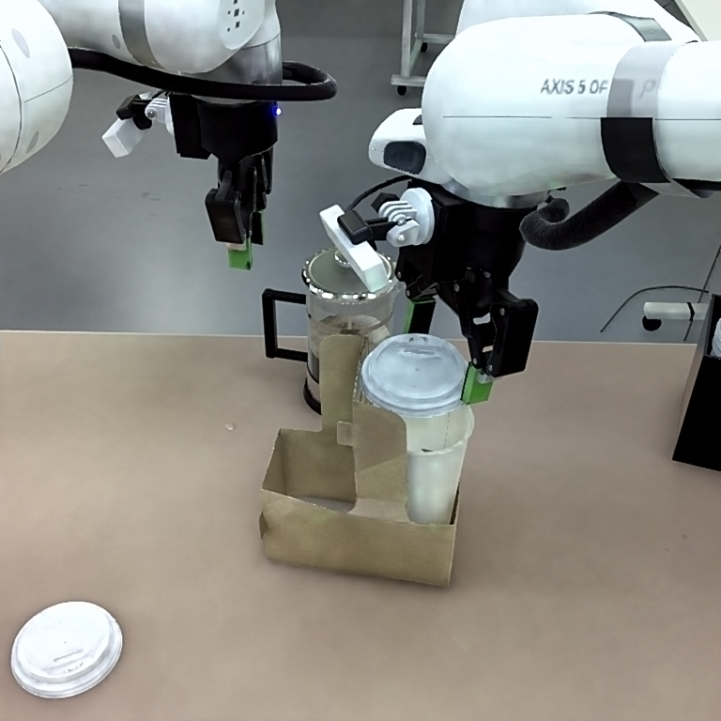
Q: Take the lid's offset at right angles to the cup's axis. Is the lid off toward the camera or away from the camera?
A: toward the camera
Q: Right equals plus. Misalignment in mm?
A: -6.4 mm
